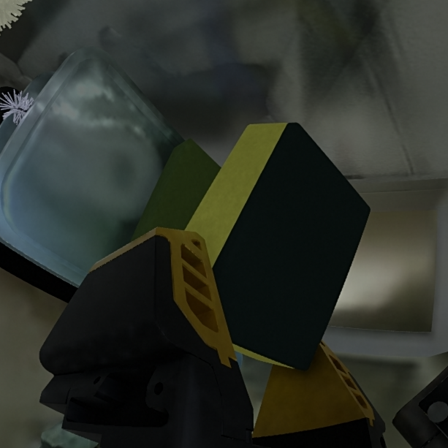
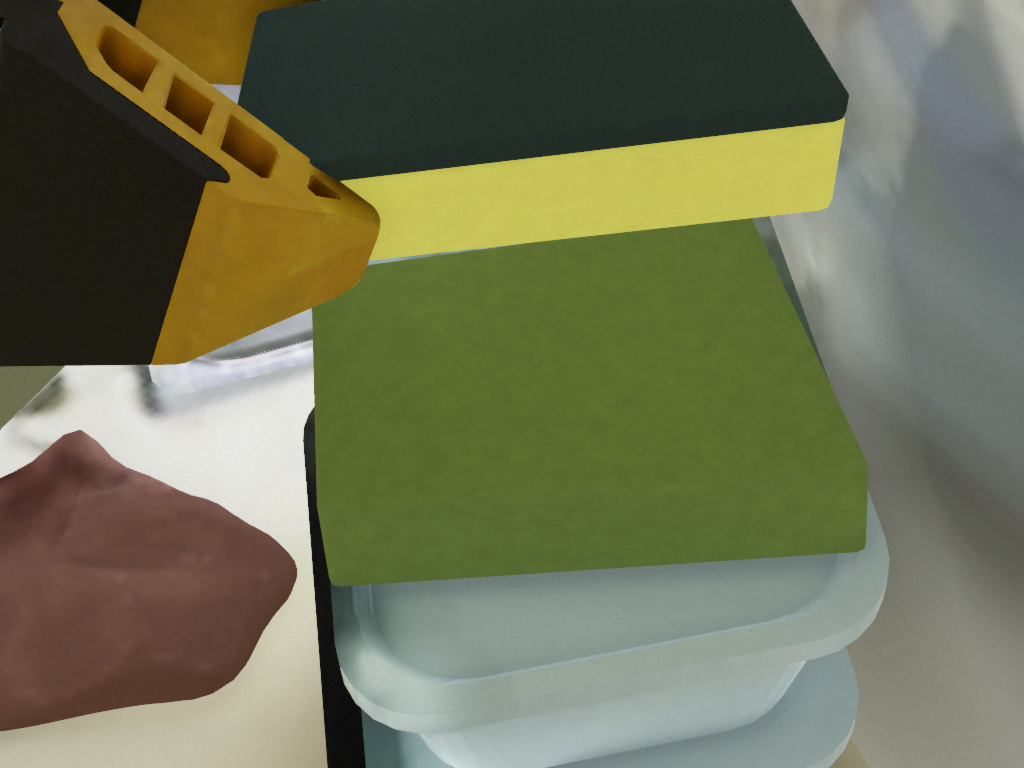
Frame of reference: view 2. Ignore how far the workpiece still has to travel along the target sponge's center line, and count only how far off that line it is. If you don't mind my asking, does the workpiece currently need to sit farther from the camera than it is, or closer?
closer

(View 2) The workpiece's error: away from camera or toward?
Away from the camera.

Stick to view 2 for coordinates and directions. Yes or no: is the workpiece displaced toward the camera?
No

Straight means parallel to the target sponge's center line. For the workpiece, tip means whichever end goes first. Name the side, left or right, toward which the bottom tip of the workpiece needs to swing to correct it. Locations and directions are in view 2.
left

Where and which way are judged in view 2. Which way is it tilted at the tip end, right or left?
right

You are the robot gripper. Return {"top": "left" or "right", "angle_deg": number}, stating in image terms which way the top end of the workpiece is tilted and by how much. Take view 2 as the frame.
{"top": "left", "angle_deg": 6.6}

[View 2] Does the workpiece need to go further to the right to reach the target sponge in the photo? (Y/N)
Y

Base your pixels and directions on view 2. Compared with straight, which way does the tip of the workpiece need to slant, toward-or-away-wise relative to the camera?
Away from the camera

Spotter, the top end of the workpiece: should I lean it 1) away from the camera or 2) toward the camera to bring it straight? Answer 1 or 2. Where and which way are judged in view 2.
2
